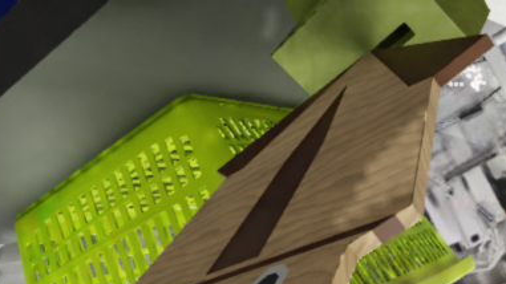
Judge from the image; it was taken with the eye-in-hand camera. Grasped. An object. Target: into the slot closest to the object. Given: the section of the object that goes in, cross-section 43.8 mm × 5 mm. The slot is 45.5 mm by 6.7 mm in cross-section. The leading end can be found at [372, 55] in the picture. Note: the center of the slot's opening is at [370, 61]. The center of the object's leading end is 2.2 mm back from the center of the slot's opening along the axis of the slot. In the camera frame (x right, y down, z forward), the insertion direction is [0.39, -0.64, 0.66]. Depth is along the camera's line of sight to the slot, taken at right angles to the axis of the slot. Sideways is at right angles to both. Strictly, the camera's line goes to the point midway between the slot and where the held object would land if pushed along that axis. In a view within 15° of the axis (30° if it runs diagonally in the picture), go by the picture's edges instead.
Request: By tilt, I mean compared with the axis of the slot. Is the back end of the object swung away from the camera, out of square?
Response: Yes

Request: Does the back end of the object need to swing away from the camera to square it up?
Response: No

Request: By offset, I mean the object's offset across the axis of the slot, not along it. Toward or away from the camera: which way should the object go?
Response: Away from the camera

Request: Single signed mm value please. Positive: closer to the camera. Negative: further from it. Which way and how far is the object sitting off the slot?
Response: 3.9

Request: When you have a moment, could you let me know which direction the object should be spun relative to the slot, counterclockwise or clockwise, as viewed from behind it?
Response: Counterclockwise

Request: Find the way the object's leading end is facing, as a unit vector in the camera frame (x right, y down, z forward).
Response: [0.39, -0.66, 0.64]

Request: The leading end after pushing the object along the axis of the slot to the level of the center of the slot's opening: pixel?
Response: [373, 53]

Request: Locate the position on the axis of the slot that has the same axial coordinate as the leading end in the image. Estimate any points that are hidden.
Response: [369, 63]
